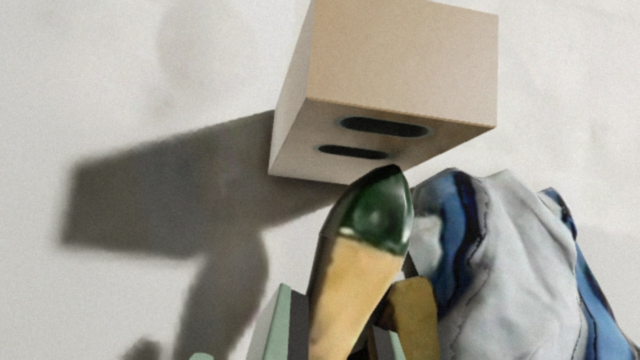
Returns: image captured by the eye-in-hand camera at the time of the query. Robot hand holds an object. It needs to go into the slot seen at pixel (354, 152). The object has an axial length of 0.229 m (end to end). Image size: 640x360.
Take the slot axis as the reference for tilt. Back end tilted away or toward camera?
toward
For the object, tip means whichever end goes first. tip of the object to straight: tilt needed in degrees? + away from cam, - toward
-5°
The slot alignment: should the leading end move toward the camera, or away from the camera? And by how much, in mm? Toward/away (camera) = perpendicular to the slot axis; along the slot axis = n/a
9.3 mm toward
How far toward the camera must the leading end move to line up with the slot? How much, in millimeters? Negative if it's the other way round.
9.3
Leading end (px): (395, 166)
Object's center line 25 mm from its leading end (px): (373, 218)
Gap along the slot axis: 2.6 mm
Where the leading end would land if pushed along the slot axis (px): (395, 160)
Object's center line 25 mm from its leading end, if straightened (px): (392, 223)
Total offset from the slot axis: 20.2 mm
